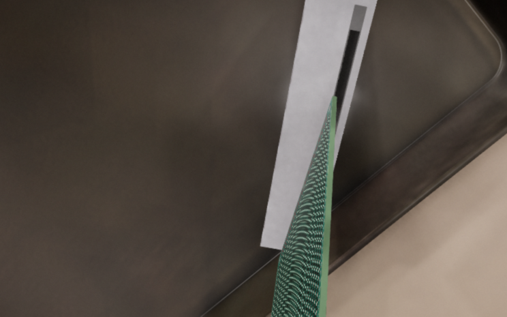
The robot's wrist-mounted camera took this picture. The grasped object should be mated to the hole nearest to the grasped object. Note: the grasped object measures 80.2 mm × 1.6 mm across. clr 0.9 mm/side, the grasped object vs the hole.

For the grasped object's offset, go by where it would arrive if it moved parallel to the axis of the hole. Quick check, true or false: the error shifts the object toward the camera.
False

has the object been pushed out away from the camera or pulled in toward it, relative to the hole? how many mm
pushed out away from the camera, 13.0 mm

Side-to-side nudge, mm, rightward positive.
7.5 mm

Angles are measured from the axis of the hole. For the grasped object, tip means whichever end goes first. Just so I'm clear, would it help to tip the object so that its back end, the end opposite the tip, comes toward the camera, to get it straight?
No

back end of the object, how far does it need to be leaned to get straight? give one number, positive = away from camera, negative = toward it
+4°

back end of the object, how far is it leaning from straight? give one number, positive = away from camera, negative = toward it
-4°

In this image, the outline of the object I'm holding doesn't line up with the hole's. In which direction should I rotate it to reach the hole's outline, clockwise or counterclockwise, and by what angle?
Counterclockwise, 5°.
